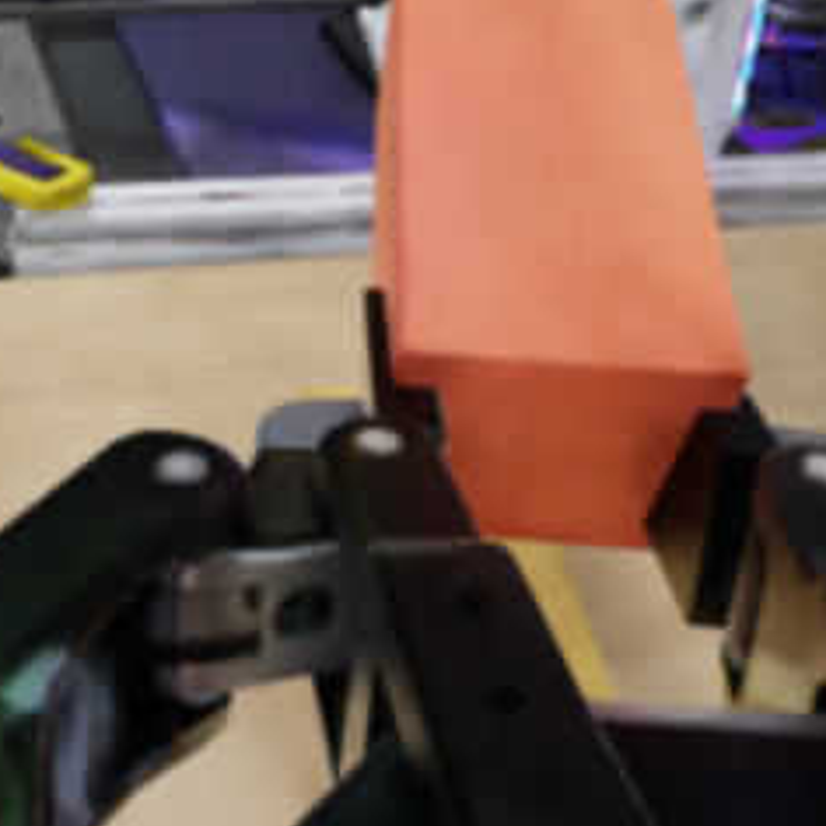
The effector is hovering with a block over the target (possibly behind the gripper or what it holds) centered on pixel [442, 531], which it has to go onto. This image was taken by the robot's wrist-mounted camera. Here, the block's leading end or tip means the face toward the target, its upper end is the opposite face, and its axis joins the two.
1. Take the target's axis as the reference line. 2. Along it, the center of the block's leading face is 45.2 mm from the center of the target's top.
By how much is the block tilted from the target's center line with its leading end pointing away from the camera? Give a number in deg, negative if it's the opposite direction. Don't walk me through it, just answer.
17
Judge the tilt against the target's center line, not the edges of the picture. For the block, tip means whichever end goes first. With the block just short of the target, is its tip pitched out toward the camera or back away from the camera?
Back away from the camera
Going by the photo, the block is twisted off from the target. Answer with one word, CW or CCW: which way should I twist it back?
CCW
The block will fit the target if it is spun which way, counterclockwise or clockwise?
counterclockwise
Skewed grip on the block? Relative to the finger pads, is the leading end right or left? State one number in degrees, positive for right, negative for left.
1
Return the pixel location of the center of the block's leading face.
(500, 299)
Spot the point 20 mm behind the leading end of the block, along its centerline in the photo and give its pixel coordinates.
(523, 202)
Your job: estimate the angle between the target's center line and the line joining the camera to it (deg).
48
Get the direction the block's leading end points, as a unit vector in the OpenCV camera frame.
[-0.02, 0.70, 0.72]
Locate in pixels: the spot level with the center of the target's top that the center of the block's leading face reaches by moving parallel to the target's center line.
(443, 533)
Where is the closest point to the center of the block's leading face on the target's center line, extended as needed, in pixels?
(499, 297)
